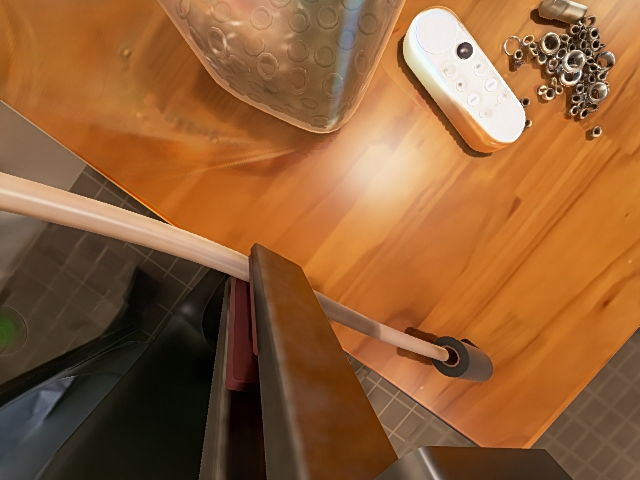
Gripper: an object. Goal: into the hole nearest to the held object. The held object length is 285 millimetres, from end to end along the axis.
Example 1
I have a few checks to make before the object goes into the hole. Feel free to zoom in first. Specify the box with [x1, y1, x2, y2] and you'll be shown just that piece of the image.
[390, 300, 490, 400]
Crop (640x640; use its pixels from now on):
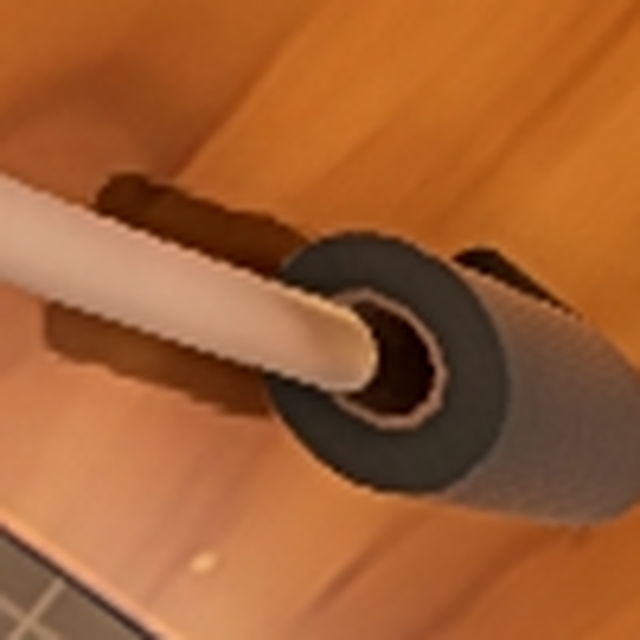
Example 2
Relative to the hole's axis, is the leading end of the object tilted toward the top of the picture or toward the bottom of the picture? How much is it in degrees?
Down, 0.3°
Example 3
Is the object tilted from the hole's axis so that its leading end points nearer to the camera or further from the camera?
Nearer
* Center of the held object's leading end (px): (336, 347)
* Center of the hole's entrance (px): (374, 357)
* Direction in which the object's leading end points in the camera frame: [0.76, 0.41, 0.51]
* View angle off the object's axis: 25.2°
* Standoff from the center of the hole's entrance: 4.8 mm
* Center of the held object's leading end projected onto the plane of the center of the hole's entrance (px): (354, 353)
